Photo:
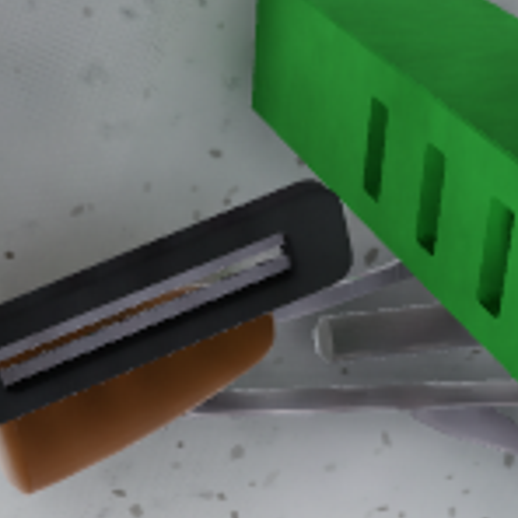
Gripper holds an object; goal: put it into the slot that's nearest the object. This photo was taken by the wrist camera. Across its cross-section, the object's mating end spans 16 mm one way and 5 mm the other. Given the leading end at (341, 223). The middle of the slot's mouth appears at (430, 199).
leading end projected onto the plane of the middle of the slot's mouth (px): (443, 209)
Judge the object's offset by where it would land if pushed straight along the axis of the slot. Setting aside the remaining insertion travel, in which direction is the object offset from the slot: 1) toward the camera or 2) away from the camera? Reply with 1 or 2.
1
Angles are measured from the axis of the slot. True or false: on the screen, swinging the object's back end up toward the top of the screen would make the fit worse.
False
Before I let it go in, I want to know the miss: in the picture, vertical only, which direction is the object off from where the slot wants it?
Down
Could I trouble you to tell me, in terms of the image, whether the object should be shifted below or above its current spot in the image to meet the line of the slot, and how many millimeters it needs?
Above, 2 mm
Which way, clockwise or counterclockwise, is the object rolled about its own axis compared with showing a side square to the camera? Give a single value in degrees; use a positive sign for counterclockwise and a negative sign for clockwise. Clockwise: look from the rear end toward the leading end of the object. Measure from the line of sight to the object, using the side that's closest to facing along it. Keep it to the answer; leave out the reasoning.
-33
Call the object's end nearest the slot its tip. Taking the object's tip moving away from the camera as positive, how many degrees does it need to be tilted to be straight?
4°
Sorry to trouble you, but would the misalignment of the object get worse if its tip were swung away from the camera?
No
